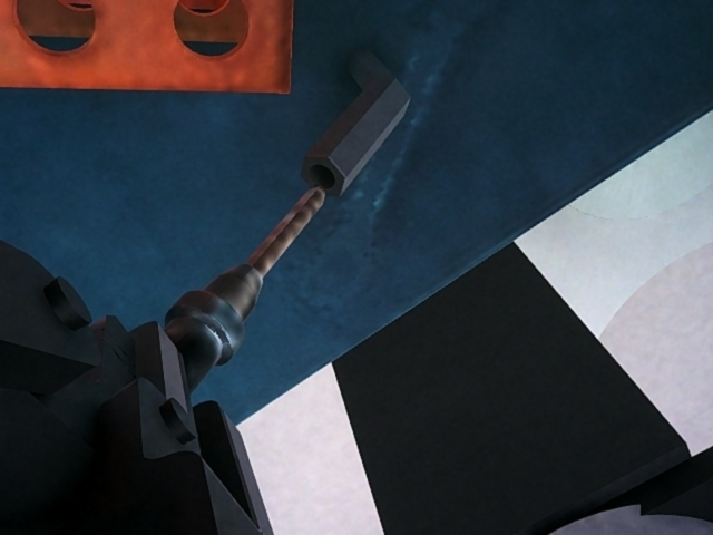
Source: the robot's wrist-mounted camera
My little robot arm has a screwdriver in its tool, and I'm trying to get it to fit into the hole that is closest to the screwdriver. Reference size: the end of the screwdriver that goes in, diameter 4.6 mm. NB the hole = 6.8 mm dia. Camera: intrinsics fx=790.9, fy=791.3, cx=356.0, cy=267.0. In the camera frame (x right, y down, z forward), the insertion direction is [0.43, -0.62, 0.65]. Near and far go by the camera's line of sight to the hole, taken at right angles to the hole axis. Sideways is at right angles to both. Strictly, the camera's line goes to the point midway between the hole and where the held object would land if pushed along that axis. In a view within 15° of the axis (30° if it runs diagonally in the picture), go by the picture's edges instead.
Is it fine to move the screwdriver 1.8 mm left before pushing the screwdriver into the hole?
Not yet. Tilt the screwdriver's rear end 6° away from the camera, pivoting on its leading end. Then make that move, and guide it straight in.

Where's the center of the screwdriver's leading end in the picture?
(321, 189)

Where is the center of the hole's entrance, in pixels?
(322, 176)

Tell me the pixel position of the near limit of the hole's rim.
(328, 168)

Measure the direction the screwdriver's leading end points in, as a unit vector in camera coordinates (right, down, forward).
[0.39, -0.57, 0.73]

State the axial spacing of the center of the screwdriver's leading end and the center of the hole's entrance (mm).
3.5 mm

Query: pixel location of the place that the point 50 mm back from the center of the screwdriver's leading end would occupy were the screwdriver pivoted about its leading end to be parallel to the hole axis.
(196, 340)

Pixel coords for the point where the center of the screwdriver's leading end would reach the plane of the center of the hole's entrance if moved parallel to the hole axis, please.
(328, 180)
